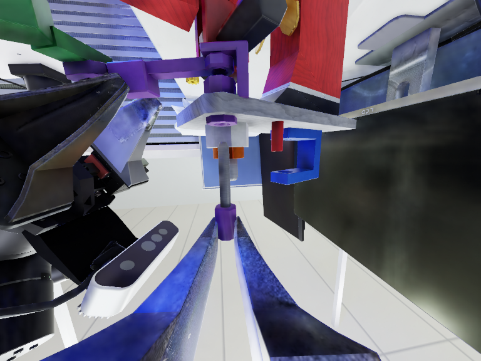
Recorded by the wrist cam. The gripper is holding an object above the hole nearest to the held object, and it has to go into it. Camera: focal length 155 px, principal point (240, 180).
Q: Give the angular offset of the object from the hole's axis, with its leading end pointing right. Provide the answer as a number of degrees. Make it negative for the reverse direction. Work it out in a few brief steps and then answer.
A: Leading end at (223, 141)
50 mm back along its center line: (226, 218)
If it were straight, that would be at (226, 217)
The difference has a component of 0.7 px left
At about 1.49 px/mm, that's 0.7 / 1.49 = 0.5 mm
Its rear end leans asin(0.5 / 50) = 1° that way, so its leading end points right
Answer: 1
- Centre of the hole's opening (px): (222, 124)
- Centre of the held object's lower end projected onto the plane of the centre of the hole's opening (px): (222, 122)
